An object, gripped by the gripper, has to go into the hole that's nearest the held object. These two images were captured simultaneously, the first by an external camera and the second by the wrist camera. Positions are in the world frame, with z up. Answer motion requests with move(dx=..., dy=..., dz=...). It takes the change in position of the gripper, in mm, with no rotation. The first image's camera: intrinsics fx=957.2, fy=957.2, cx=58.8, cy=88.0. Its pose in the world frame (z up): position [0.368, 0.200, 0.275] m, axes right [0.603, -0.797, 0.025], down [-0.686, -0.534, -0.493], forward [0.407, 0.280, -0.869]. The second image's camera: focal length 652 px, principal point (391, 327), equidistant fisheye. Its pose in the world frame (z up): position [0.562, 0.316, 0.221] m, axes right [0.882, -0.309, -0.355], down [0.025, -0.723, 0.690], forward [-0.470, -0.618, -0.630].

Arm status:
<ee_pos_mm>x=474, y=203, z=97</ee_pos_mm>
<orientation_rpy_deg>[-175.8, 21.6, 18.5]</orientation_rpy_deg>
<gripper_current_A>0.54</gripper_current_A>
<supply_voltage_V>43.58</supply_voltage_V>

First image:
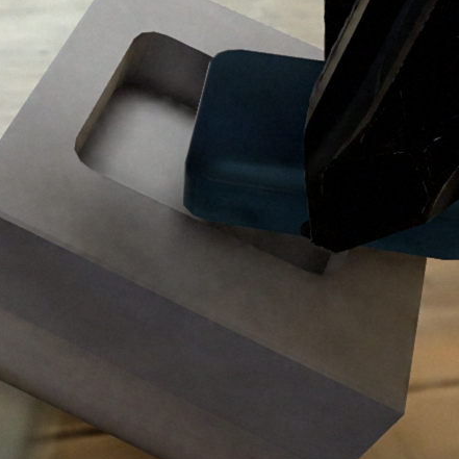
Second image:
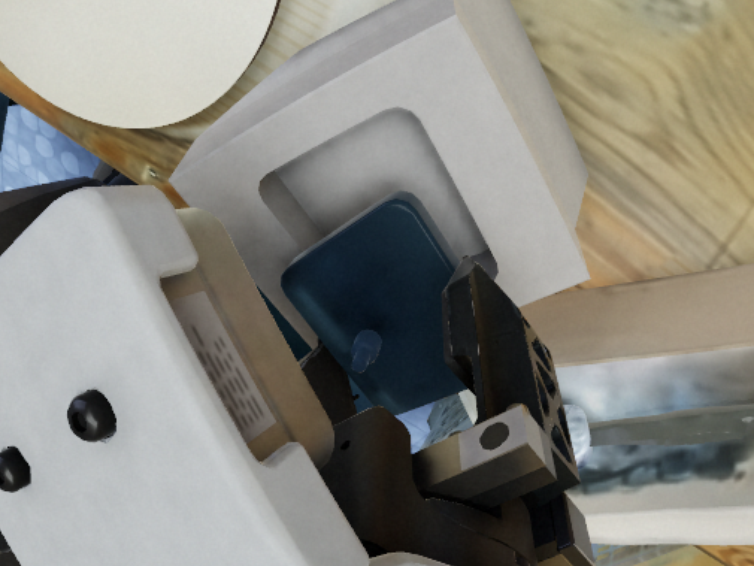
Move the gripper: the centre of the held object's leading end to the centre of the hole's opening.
move(dx=-3, dy=20, dz=-11)
